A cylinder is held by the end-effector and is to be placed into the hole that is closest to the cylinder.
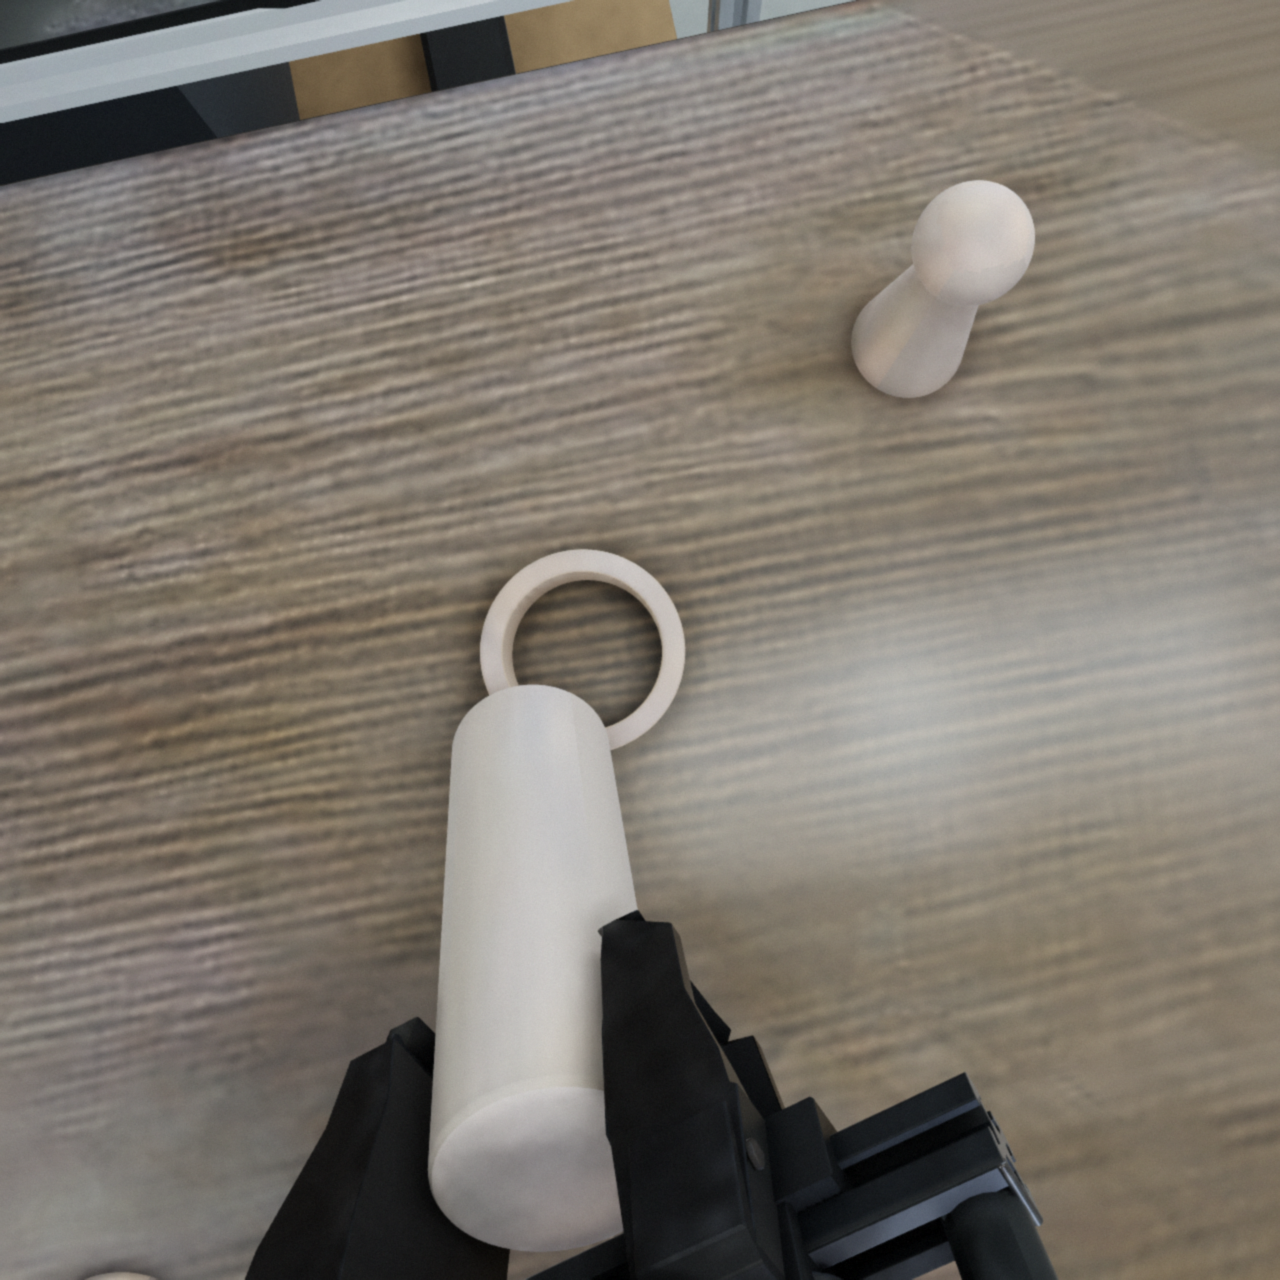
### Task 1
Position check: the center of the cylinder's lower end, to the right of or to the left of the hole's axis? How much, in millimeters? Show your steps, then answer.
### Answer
Leading end at (531, 751), hole at (582, 651)
Gap along the axis ≈ 10.9 mm
Pushed straight in, it lands at (537, 749)
Its miss has a component of 43.7 px to the left
Scale that way ≈ 5.07 px/mm
Offset = 43.7 / 5.07 = 8.6 mm
Final answer: Left, 8.6 mm

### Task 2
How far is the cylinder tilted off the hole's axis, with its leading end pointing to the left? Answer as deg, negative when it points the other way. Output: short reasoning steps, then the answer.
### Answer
Leading end at (531, 751)
50 mm back along its center line: (541, 936)
If it were straight, that would be at (488, 764)
The difference has a component of 46.7 px to the right
At about 6.9 px/mm, that's 46.7 / 6.9 = 6.8 mm
Its back end leans asin(6.8 / 50) = 8° that way, so its leading end points to the left
Final answer: +8

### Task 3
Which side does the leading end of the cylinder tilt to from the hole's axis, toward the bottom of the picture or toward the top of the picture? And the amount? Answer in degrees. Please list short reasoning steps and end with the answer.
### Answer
Leading end at (531, 751)
50 mm back along its center line: (541, 936)
If it were straight, that would be at (488, 764)
The difference has a component of 178.4 px toward the bottom of the picture
At about 6.99 px/mm, that's 178.4 / 6.99 = 25.5 mm
Its back end leans asin(25.5 / 50) = 31° that way, so its leading end points toward the top of the picture
Final answer: Up, 31°

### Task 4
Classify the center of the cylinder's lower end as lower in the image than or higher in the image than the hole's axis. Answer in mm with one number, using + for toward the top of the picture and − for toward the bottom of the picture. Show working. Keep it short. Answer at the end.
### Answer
Leading end at (531, 751), hole at (582, 651)
Gap along the axis ≈ 10.9 mm
Pushed straight in, it lands at (537, 749)
Its miss has a component of 98.7 px toward the bottom of the picture
Scale that way ≈ 5.09 px/mm
Offset = 98.7 / 5.09 = 19.4 mm
Final answer: -19.4
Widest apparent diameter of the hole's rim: 162 px
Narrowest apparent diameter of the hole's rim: 158 px
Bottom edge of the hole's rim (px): (581, 732)
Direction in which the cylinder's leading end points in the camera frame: [-0.12, -0.46, 0.88]
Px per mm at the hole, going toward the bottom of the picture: 5.1
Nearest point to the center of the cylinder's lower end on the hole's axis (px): (577, 647)
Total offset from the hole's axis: 21.2 mm
